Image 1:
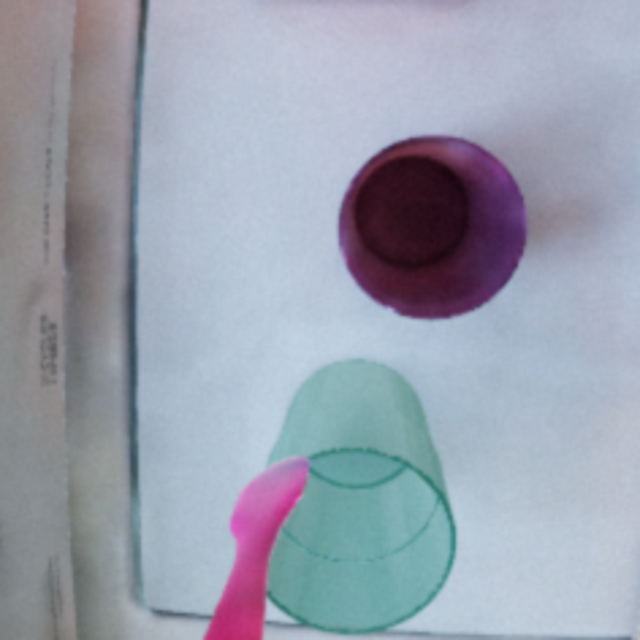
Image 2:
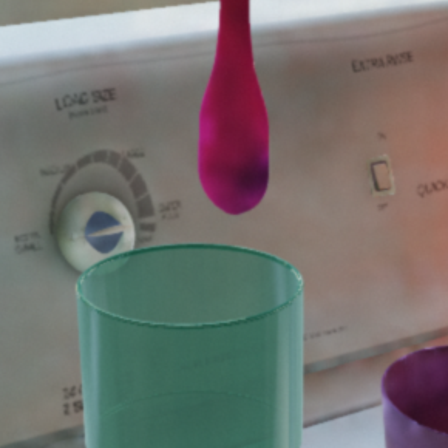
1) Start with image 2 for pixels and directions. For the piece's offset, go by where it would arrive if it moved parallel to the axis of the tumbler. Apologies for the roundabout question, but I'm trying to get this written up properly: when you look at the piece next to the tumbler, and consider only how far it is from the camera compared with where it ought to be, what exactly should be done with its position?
Move it closer to the camera
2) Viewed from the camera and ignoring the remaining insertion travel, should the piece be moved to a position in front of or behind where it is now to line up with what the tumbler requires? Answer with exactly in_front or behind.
in_front
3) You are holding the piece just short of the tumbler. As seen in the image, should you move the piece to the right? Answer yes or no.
No
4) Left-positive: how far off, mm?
-16 mm
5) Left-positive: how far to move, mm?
16 mm
